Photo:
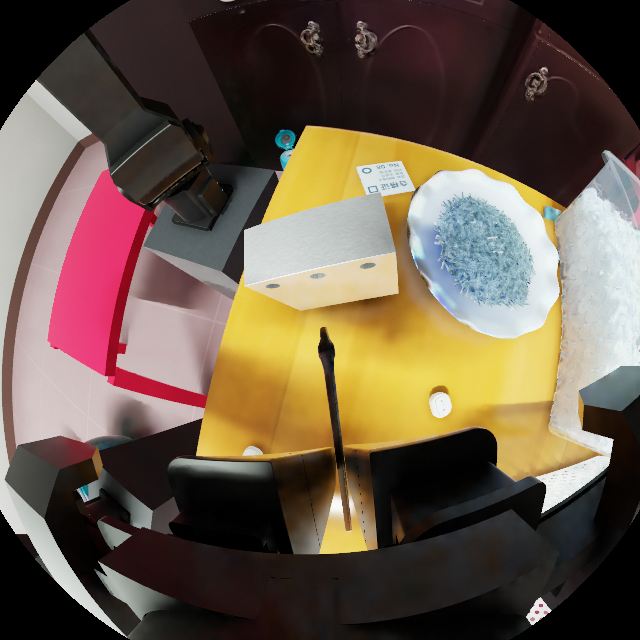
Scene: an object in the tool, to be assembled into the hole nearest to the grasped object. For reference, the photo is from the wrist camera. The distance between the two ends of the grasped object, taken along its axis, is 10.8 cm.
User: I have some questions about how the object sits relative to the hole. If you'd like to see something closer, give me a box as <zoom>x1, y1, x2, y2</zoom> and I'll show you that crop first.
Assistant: <zoom>240, 210, 400, 370</zoom>
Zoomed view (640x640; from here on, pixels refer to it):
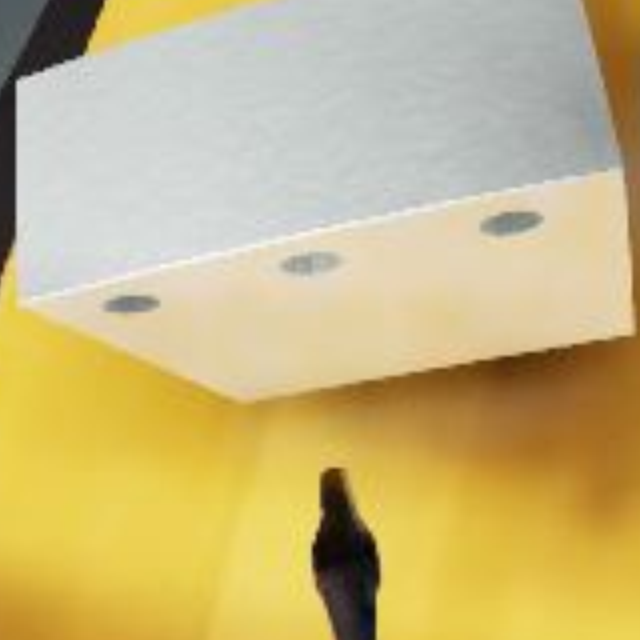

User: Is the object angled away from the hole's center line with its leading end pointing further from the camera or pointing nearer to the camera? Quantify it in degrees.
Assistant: 18° further

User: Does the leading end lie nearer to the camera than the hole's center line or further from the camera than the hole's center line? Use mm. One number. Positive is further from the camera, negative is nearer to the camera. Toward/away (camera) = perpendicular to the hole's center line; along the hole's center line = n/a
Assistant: -2

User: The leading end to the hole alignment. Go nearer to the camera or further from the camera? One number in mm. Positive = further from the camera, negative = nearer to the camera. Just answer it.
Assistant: 2
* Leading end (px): x=334, y=473
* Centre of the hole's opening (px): x=311, y=263
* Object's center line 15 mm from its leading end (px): x=347, y=574
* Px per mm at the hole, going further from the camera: 2.3
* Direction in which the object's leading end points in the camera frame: [-0.11, -0.88, 0.47]
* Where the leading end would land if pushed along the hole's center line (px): x=309, y=259
